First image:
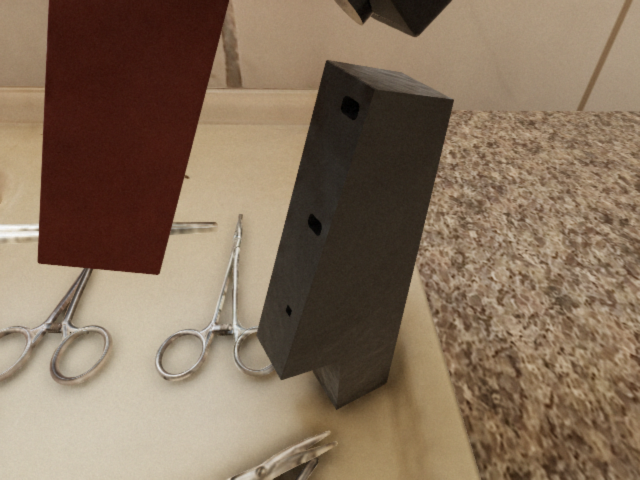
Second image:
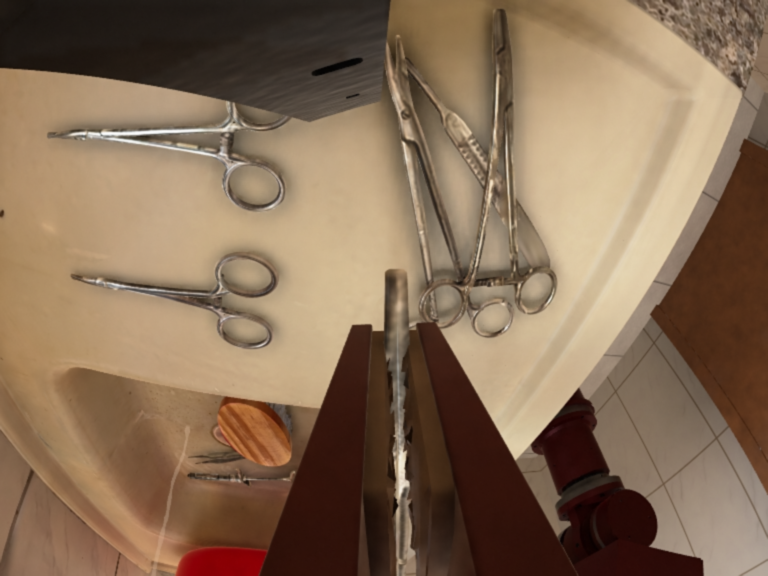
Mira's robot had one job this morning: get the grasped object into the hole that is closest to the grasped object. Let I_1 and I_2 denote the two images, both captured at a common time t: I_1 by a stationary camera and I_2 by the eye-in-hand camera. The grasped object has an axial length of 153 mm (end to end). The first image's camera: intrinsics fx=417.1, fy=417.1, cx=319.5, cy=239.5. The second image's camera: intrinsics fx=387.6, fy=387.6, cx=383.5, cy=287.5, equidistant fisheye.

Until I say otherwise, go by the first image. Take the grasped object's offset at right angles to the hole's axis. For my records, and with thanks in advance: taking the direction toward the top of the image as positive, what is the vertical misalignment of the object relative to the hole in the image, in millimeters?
+1.7 mm

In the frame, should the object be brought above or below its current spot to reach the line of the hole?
Below

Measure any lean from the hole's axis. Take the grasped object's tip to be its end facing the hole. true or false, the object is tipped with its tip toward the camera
true

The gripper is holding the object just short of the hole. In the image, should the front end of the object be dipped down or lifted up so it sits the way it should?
up

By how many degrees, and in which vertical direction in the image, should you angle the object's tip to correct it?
3° up

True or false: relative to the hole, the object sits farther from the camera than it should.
False
